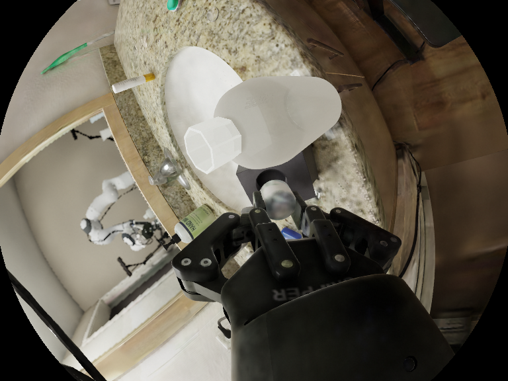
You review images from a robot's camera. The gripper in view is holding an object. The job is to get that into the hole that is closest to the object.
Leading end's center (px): [275, 194]
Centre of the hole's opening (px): [271, 183]
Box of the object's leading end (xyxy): [259, 179, 290, 208]
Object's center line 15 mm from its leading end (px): [278, 202]
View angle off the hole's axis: 29 degrees
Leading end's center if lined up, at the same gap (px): [272, 193]
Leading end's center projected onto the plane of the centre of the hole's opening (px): [273, 184]

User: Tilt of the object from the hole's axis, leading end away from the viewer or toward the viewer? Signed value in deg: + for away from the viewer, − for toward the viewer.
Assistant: 4

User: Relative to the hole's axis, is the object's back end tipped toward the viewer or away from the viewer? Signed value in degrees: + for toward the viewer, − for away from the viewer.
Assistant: 4

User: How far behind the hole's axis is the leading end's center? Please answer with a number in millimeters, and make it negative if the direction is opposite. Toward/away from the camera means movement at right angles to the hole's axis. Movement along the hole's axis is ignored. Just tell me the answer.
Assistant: 1

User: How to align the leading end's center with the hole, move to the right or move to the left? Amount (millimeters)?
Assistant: 2 mm left
